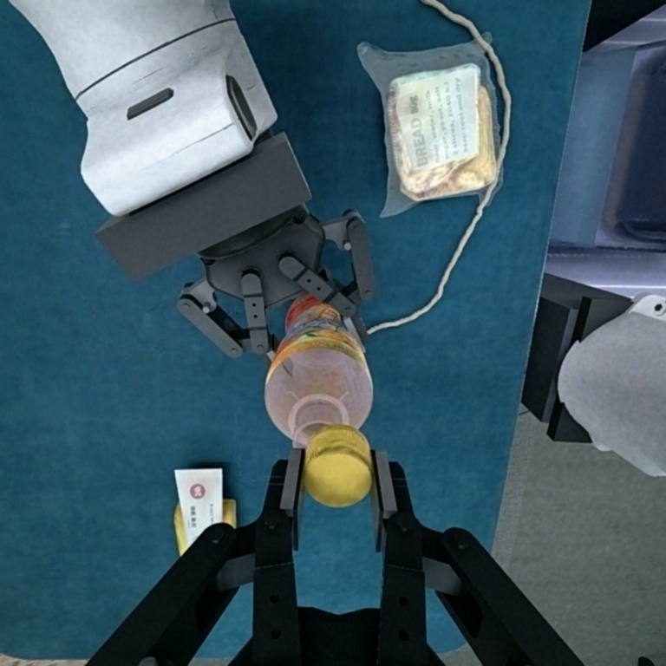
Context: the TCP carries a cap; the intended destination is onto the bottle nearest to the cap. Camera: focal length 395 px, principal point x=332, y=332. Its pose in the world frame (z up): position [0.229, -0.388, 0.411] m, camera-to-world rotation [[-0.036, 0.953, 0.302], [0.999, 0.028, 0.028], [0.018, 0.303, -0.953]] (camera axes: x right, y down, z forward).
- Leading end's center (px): x=337, y=452
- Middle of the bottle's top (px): x=318, y=442
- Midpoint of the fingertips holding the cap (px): x=337, y=473
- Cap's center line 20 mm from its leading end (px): x=338, y=479
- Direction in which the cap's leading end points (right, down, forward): [0.00, -0.29, 0.96]
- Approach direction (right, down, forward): [-0.02, -0.30, 0.95]
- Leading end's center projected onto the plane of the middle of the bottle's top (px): x=337, y=445
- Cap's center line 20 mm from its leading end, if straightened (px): x=339, y=480
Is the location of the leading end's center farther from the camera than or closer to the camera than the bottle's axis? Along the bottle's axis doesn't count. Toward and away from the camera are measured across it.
Farther
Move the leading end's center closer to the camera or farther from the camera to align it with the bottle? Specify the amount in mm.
Closer, 1.6 mm
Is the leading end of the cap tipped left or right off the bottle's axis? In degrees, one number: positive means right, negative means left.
+1
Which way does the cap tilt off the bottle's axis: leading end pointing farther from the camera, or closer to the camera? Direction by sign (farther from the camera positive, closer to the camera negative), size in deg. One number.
+1
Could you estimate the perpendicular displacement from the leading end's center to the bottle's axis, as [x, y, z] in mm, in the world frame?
[-1.3, -9.3, 0.0]
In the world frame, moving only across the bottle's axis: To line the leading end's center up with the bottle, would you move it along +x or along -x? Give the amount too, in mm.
-x, 1.3 mm
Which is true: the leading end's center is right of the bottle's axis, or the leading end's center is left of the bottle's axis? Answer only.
Right
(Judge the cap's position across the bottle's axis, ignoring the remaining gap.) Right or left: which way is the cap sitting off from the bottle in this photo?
right
